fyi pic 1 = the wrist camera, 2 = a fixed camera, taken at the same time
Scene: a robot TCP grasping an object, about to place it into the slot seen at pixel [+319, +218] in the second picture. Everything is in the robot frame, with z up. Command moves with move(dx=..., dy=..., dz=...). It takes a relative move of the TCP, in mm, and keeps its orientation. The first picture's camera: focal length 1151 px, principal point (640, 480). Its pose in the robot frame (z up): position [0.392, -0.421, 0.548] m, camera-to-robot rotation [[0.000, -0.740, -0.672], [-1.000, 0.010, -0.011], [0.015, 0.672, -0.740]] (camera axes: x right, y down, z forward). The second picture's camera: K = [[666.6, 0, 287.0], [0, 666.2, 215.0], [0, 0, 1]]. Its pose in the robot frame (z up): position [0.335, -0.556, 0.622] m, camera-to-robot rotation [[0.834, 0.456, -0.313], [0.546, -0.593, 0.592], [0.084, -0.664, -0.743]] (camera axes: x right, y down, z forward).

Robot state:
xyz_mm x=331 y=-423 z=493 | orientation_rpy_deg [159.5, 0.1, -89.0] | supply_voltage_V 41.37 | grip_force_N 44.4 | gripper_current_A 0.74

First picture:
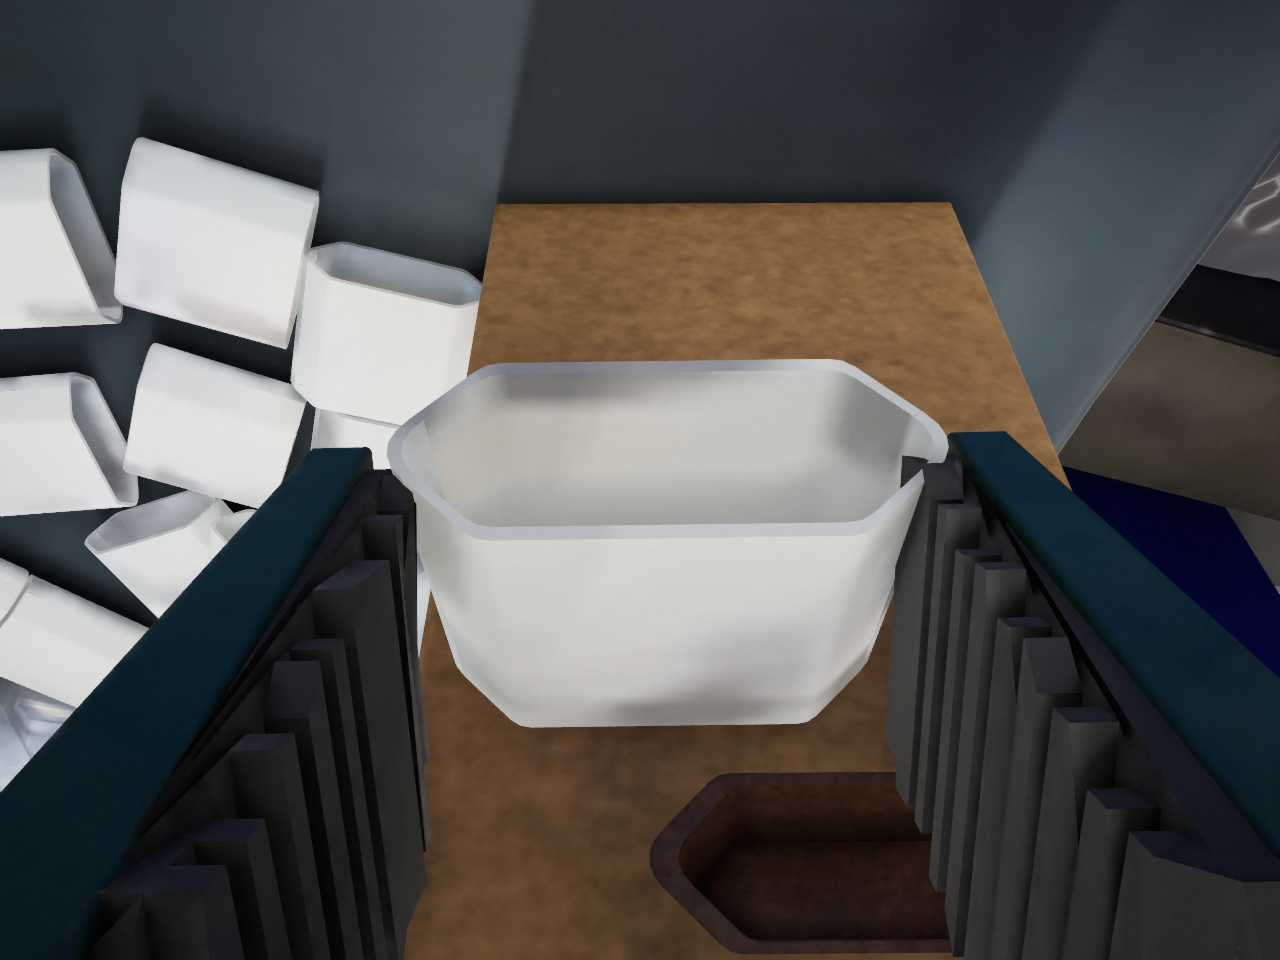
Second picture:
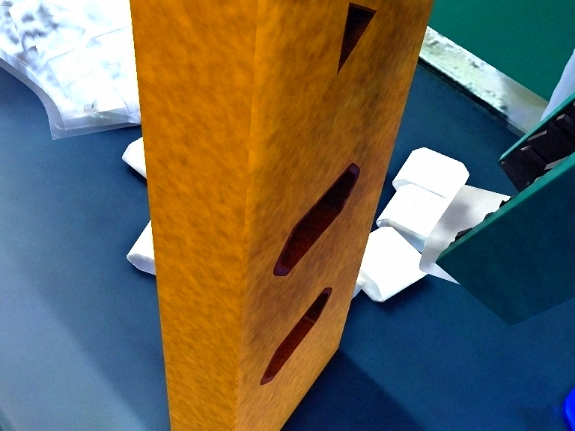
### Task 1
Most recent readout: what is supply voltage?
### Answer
41.37 V
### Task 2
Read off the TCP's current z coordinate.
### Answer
493
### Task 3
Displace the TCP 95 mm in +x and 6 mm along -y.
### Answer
move(dx=95, dy=-6, dz=0)
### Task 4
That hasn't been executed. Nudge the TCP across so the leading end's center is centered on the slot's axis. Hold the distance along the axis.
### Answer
move(dx=0, dy=-22, dz=3)
